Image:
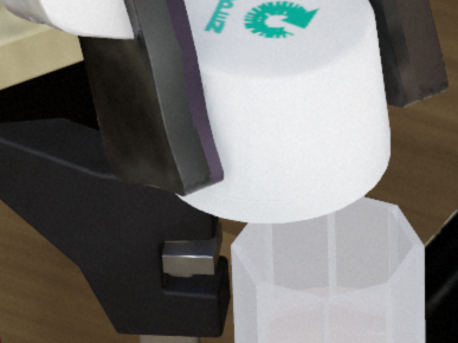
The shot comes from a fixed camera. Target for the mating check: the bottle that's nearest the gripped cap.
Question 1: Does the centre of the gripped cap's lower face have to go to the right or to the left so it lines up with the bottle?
Right

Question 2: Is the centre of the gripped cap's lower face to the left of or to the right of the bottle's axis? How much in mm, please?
7.1 mm left

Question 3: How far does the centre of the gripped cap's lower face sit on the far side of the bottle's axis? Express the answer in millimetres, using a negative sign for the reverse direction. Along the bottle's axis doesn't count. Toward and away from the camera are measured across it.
-1.2
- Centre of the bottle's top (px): x=327, y=245
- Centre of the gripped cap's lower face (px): x=273, y=154
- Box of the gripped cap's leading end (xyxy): [158, 86, 390, 225]
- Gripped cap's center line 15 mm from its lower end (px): x=270, y=67
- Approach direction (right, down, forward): [0.06, 0.80, 0.60]
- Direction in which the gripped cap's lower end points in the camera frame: [0.06, 0.79, 0.61]
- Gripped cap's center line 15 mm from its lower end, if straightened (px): x=271, y=66
